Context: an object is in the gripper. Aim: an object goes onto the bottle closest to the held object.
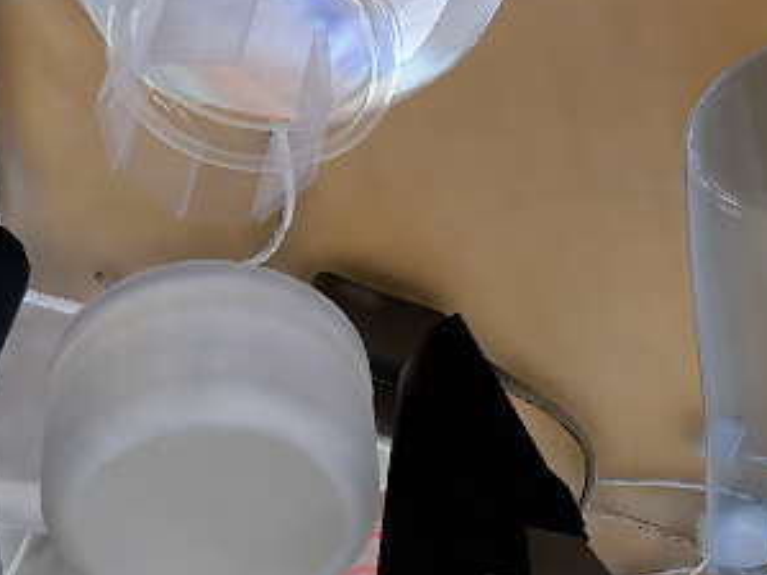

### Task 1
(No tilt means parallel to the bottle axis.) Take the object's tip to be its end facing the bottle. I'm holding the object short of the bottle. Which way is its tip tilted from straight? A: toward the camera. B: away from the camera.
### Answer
B

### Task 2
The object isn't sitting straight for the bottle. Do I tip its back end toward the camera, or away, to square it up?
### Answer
Away

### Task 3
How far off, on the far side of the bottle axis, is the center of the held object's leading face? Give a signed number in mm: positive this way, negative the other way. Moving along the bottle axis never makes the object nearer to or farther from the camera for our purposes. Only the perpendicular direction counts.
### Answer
+1.2

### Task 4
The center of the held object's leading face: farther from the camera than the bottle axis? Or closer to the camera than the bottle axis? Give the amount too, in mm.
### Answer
1.2 mm farther

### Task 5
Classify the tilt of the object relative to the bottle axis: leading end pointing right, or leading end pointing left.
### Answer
Left
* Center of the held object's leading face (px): (208, 384)
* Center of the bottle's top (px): (205, 142)
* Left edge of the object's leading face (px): (49, 360)
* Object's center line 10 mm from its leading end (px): (209, 461)
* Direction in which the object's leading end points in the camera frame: [0.00, -0.68, 0.73]
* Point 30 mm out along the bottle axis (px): (144, 353)
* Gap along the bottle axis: 30.6 mm
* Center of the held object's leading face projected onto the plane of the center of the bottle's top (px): (262, 167)
